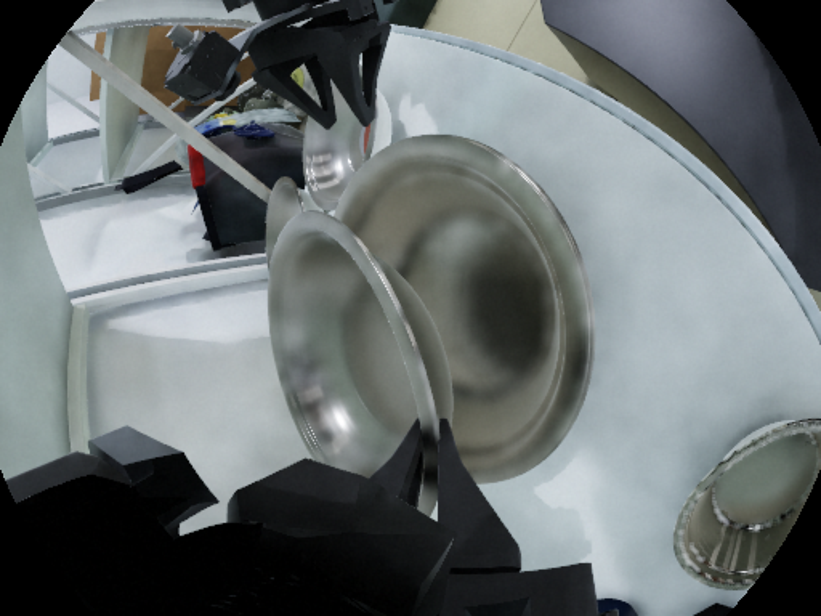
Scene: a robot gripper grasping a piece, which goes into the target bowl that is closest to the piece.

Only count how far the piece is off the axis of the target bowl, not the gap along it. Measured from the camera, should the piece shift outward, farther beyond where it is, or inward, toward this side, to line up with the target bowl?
Inward

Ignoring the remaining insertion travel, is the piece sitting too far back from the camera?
Yes.

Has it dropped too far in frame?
Yes
